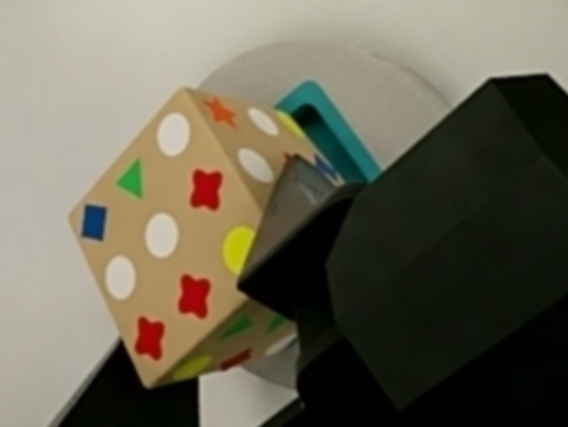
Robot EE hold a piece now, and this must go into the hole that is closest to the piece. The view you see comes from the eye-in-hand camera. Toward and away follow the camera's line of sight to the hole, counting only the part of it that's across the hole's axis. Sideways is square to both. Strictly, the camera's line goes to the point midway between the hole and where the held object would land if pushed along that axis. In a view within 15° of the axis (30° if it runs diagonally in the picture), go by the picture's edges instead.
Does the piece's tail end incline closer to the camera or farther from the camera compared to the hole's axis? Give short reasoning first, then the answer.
Leading end at (283, 232)
50 mm back along its center line: (178, 235)
If it were straight, that would be at (195, 265)
The difference has a component of 8.8 px farther from the camera
At about 3.11 px/mm, that's 8.8 / 3.11 = 2.8 mm
Its tail end leans asin(2.8 / 50) = 3° that way, so its leading end points closer to the camera
Final answer: farther

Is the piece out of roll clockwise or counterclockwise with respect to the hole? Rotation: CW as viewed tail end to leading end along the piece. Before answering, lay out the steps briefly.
Across its leading end, its midline runs from (239, 170) to (333, 301)
Matched to the hole, that would run from (246, 163) to (325, 308)
So it's rolled about 8° counterclockwise
Final answer: counterclockwise
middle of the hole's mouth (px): (295, 217)
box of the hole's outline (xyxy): [194, 95, 413, 334]
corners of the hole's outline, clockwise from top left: (194, 196), (306, 95), (413, 241), (283, 334)
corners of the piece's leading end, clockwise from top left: (289, 112), (395, 241), (277, 355), (192, 224)
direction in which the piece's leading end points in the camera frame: [0.55, 0.11, 0.83]
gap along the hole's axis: 11.2 mm
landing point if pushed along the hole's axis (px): (298, 226)
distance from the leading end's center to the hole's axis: 3.5 mm
